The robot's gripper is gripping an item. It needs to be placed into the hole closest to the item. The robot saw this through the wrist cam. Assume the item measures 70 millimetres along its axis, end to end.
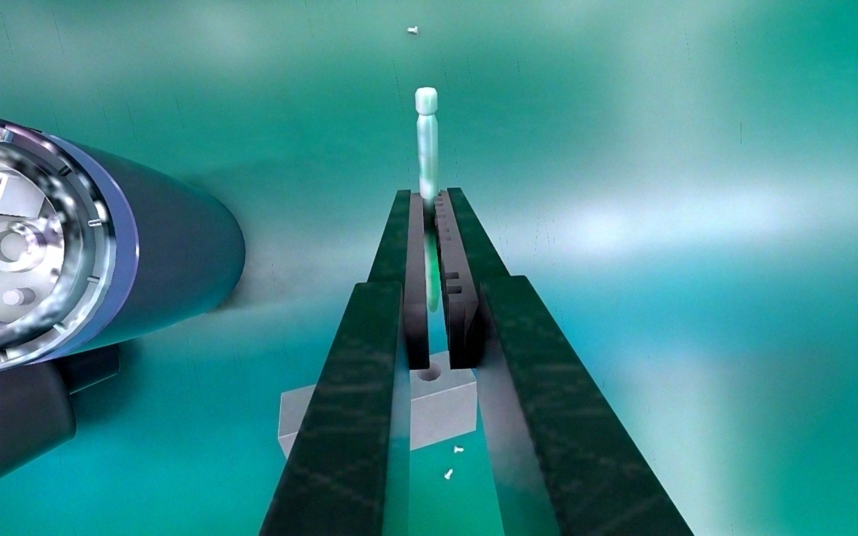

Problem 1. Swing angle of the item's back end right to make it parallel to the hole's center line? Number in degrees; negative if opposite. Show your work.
Leading end at (433, 314)
50 mm back along its center line: (428, 176)
If it were straight, that would be at (426, 167)
The difference has a component of 1.4 px right
At about 3.85 px/mm, that's 1.4 / 3.85 = 0.4 mm
Its back end leans asin(0.4 / 50) = 0° that way
So: 0

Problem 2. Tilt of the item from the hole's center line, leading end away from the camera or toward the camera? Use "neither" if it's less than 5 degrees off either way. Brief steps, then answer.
Leading end at (433, 314)
50 mm back along its center line: (428, 176)
If it were straight, that would be at (426, 167)
The difference has a component of 7.1 px toward the camera
At about 1.07 px/mm, that's 7.1 / 1.07 = 6.6 mm
Its back end leans asin(6.6 / 50) = 8° that way, so its leading end points away from the camera
So: away

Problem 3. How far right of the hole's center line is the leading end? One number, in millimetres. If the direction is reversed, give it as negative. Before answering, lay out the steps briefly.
Leading end at (433, 314), hole at (428, 371)
Gap along the axis ≈ 28.2 mm
Pushed straight in, it lands at (436, 372)
Its miss has a component of 7.0 px right
Scale that way ≈ 2.6 px/mm
Offset = 7.0 / 2.6 = 2.7 mm
So: 2.7
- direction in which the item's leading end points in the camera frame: [0.03, 0.78, 0.62]
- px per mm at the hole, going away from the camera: 2.0
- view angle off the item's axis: 44 degrees
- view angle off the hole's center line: 42 degrees
